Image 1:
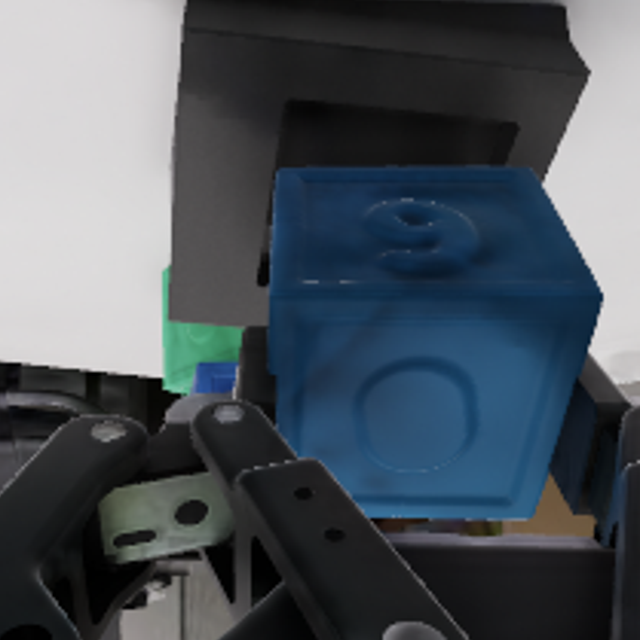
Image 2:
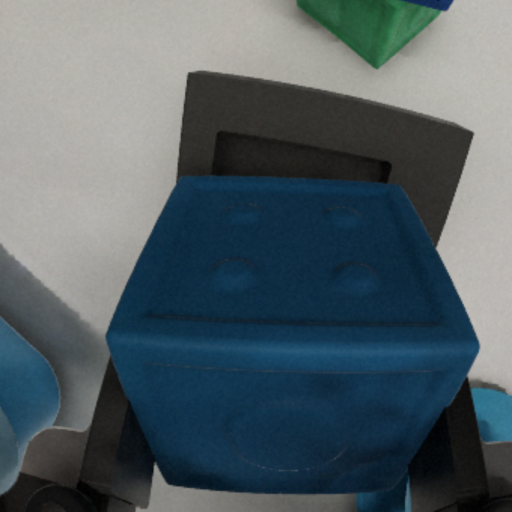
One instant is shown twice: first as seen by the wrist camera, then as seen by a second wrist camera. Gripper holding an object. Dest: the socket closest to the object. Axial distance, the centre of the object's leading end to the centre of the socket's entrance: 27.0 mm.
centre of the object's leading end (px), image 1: (390, 274)
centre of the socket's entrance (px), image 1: (376, 212)
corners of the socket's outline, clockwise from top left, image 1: (284, 96), (521, 122), (450, 304), (255, 286)
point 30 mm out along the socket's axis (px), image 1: (389, 283)
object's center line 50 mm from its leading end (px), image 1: (415, 408)
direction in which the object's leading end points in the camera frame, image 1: [0.06, -0.64, 0.77]
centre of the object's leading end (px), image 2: (286, 266)
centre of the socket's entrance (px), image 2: (289, 225)
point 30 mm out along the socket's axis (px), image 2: (287, 270)
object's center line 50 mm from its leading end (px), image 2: (285, 428)
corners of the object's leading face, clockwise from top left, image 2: (178, 172), (402, 181), (366, 335), (196, 329)
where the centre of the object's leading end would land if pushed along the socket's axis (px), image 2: (288, 226)
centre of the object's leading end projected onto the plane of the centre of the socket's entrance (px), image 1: (378, 211)
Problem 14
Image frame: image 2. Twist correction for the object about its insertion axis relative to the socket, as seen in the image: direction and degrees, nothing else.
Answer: clockwise 8°
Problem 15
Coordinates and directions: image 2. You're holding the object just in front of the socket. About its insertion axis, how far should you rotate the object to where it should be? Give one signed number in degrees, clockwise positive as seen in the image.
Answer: +8°
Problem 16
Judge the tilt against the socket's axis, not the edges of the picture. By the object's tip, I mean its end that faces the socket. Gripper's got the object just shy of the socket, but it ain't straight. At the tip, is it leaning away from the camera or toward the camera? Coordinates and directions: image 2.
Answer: Toward
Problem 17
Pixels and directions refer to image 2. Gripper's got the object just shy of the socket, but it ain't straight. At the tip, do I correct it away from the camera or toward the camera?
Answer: Away
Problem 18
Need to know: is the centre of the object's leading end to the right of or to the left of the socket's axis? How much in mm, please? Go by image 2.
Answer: left, 0.5 mm
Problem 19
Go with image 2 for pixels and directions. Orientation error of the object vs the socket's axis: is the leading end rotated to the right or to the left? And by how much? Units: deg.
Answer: left, 2 deg
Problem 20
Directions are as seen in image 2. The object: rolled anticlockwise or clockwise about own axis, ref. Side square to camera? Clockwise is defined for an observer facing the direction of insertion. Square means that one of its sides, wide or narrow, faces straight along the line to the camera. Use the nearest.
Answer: clockwise
